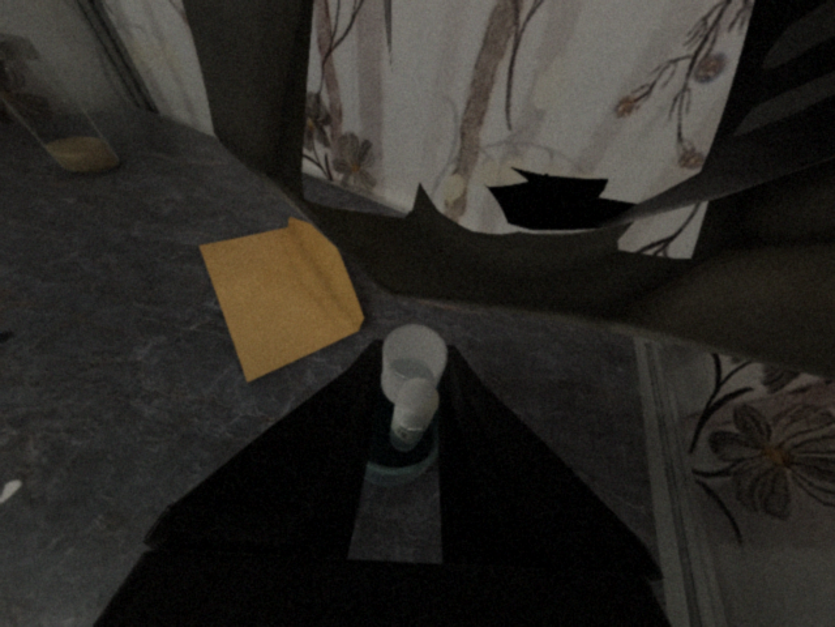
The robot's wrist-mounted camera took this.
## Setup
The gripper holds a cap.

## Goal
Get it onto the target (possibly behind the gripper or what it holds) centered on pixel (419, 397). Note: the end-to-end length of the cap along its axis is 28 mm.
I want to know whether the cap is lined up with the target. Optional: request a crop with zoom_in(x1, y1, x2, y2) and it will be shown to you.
zoom_in(330, 310, 470, 450)
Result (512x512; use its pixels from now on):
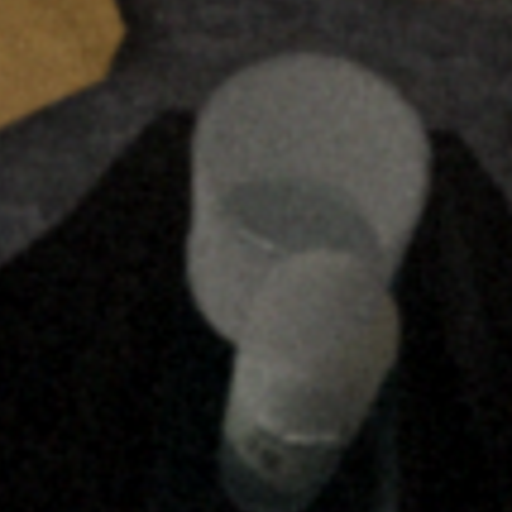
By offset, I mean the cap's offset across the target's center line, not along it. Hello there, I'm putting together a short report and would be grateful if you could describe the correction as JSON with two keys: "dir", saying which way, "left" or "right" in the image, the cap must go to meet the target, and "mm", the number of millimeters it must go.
{"dir": "right", "mm": 7.7}
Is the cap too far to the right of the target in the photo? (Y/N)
N
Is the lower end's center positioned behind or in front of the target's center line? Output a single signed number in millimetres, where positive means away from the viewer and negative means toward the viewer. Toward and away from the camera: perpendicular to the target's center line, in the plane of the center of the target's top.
-3.9
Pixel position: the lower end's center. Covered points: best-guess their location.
(289, 259)
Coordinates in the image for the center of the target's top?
(328, 320)
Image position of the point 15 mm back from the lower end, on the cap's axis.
(301, 204)
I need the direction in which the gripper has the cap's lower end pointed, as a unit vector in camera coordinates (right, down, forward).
[-0.12, 0.62, 0.77]
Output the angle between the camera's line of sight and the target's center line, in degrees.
22
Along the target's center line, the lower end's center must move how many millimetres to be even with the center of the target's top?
24.1 mm
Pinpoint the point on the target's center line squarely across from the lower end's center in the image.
(354, 252)
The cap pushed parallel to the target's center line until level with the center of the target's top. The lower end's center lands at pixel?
(271, 327)
